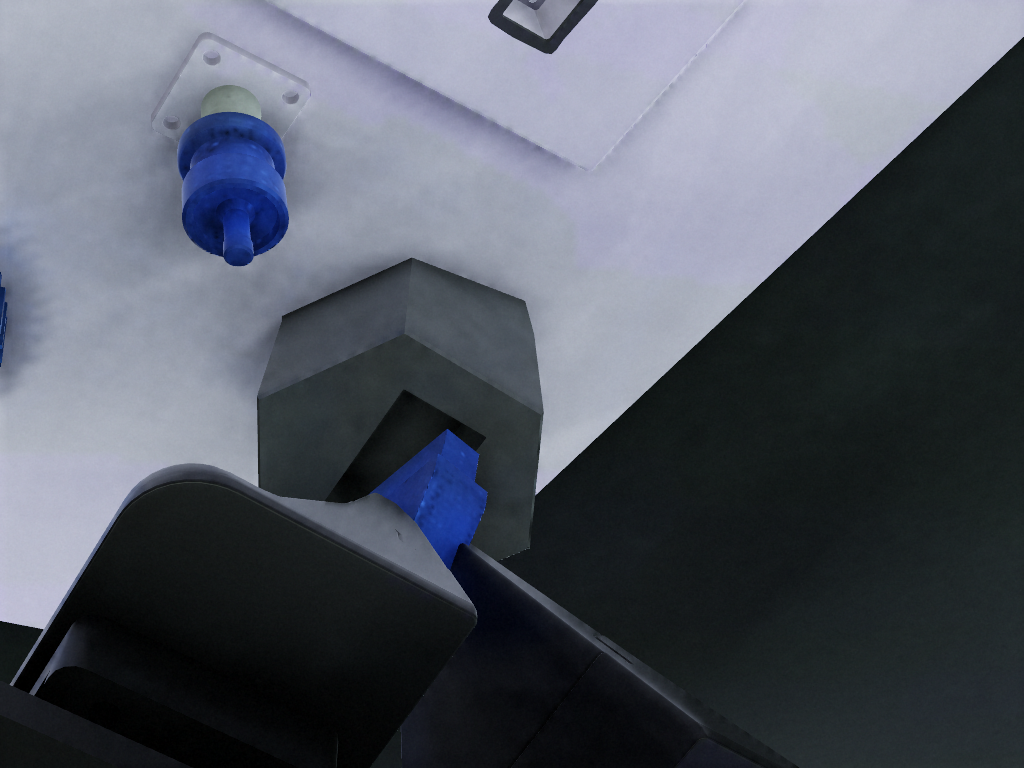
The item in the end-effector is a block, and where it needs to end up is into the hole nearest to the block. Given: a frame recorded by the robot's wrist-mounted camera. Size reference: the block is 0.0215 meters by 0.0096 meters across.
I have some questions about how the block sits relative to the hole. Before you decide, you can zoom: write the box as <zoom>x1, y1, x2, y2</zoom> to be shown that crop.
<zoom>250, 280, 620, 650</zoom>
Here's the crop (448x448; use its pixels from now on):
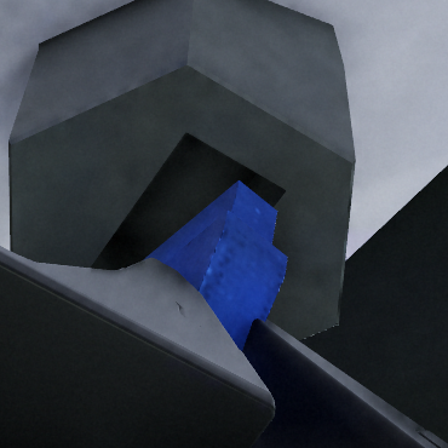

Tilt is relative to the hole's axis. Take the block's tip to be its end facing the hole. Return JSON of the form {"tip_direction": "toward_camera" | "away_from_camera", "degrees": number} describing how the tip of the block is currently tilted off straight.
{"tip_direction": "toward_camera", "degrees": 8}

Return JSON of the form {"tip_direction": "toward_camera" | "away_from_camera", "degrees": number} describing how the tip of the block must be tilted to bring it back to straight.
{"tip_direction": "away_from_camera", "degrees": 8}

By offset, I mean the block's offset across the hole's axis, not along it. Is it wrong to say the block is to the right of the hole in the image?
No

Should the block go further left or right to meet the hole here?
left

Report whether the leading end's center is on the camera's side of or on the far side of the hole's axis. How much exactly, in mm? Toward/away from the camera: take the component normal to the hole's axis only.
4.1 mm to the camera's side

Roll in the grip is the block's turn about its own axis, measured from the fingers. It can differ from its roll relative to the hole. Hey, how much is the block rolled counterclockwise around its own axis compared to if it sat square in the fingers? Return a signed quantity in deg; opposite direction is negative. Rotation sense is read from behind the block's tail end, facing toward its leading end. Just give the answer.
-10

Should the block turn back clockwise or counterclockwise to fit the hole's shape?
counterclockwise

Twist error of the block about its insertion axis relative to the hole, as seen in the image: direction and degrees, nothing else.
clockwise 10°

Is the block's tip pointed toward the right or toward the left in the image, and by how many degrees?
Toward the right, 5°

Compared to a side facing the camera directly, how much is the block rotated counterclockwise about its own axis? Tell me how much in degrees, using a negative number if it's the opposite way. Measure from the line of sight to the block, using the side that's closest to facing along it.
-32

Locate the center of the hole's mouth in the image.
(179, 238)

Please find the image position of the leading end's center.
(208, 236)

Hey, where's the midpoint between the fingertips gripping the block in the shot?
(196, 316)

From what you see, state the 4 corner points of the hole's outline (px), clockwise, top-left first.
(186, 132), (286, 190), (173, 337), (75, 285)

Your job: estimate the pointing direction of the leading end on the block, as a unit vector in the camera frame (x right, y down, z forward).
[0.07, -0.56, 0.82]

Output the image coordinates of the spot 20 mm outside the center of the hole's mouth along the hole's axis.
(171, 326)

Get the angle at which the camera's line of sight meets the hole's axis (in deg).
31

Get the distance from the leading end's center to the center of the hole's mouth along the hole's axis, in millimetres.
5.9

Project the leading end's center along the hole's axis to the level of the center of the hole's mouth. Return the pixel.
(209, 212)

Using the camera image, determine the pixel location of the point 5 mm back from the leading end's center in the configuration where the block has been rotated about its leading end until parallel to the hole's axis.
(206, 258)

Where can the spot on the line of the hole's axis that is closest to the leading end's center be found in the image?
(177, 262)

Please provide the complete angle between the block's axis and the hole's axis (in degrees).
10
